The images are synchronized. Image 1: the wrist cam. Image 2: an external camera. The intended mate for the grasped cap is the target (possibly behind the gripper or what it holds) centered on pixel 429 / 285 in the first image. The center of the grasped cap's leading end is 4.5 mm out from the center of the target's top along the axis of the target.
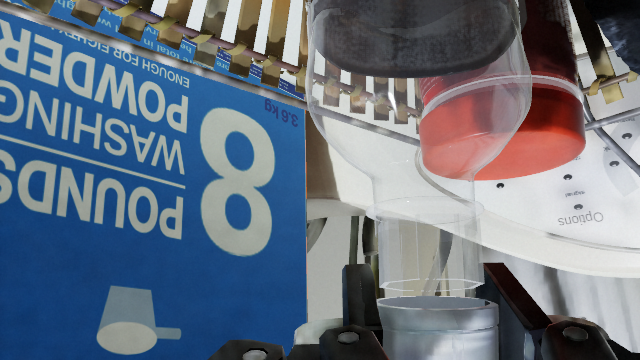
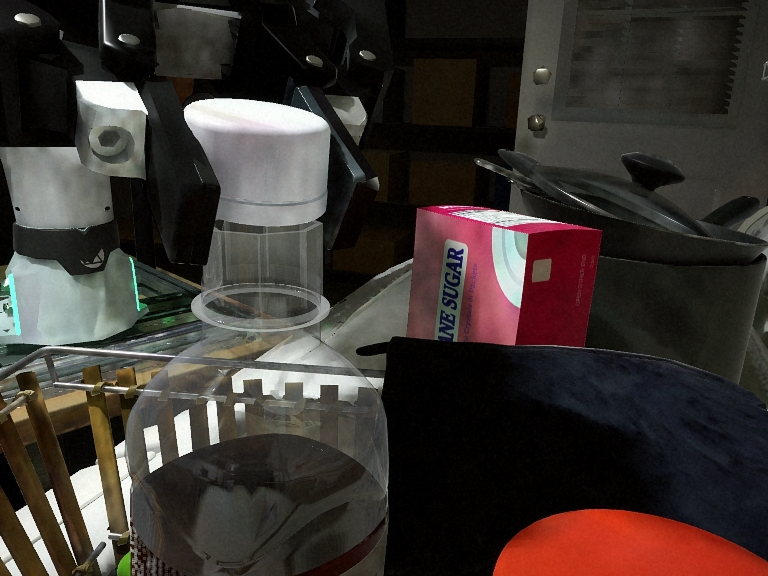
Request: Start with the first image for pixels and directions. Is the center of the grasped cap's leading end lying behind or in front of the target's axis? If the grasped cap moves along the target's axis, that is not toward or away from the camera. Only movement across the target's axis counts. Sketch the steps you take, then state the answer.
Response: The first image: leading end at [432, 301], target at [429, 285]
The second image: leading end at [255, 200], target at [262, 223]
Let g be the gap along the axis, d the offset away from the first image's camera, and s the offset to the right in the first image
s ≈ 0.5 mm
In the first image it looks 4.0 mm out along the axis: 0.99 g + 0.12 d = 4.0
In the second image it looks -1.4 mm across the axis (right is positive): 0.52 d + 0.85 s = -1.4
Solving: g = 4.5 mm, d = -3.5 mm
=> In front

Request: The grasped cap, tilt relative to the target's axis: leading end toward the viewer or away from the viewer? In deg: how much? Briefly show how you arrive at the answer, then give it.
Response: If it were straight, the grasped cap would be seen about 84° from end-on
It's seen about 96° from end-on
Its rear end leans 96 - 84 = 12° away from the viewer, so its leading end points toward the viewer
=> Toward, 12 degrees
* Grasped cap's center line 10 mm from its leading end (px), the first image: [433, 343]
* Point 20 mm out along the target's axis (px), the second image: [260, 130]
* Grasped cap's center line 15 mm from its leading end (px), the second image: [259, 134]
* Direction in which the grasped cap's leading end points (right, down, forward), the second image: [-0.15, 0.89, 0.44]
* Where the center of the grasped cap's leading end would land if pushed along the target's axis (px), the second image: [255, 220]
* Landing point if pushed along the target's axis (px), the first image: [431, 283]

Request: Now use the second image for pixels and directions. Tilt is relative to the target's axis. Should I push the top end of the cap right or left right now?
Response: Left

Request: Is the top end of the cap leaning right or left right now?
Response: Right
